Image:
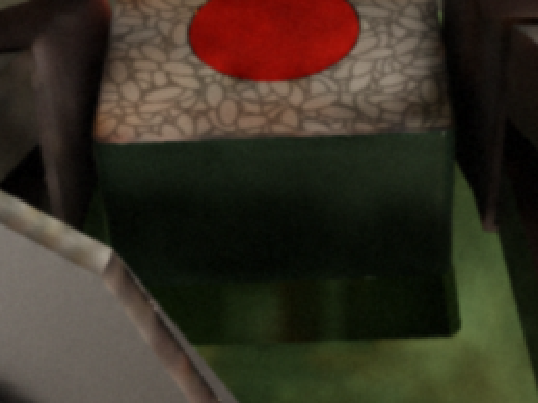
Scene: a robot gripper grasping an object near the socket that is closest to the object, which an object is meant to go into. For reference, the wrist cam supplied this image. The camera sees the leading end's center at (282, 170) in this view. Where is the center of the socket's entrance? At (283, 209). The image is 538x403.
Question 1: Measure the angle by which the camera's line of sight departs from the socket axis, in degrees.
42.5°
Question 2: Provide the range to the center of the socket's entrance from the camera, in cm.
16.9 cm
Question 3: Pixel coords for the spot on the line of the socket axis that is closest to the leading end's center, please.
(282, 197)
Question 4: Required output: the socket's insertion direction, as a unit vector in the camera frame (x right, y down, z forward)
[0.03, 0.79, 0.61]
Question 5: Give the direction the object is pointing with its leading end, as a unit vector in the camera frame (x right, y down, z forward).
[0.04, 0.84, 0.54]
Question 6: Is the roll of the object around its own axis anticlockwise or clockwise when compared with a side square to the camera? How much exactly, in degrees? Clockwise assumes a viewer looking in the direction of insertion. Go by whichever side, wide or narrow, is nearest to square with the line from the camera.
Clockwise, 2.2°
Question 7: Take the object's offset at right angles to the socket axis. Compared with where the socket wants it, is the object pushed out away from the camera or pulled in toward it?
Pushed out
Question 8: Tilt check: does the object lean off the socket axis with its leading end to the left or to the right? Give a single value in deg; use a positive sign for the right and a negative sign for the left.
0.1
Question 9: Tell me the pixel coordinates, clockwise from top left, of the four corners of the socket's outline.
(133, 103), (430, 92), (462, 336), (107, 349)
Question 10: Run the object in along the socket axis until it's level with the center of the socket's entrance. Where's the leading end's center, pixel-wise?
(283, 181)
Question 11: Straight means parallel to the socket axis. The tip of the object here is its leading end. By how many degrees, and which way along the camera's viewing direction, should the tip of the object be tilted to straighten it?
4.5° away from the camera
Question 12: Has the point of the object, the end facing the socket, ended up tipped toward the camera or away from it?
Toward the camera
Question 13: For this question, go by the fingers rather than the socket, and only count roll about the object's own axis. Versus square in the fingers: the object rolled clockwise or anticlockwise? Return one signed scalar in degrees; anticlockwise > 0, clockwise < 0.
-0.8
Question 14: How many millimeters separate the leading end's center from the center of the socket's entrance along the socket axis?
2.0 mm
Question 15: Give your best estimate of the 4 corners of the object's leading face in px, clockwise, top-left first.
(140, 79), (425, 69), (453, 278), (112, 290)
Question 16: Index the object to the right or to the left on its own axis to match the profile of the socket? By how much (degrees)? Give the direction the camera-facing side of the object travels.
Right, 0.3°
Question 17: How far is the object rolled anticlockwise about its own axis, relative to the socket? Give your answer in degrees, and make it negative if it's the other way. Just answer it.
-0.3
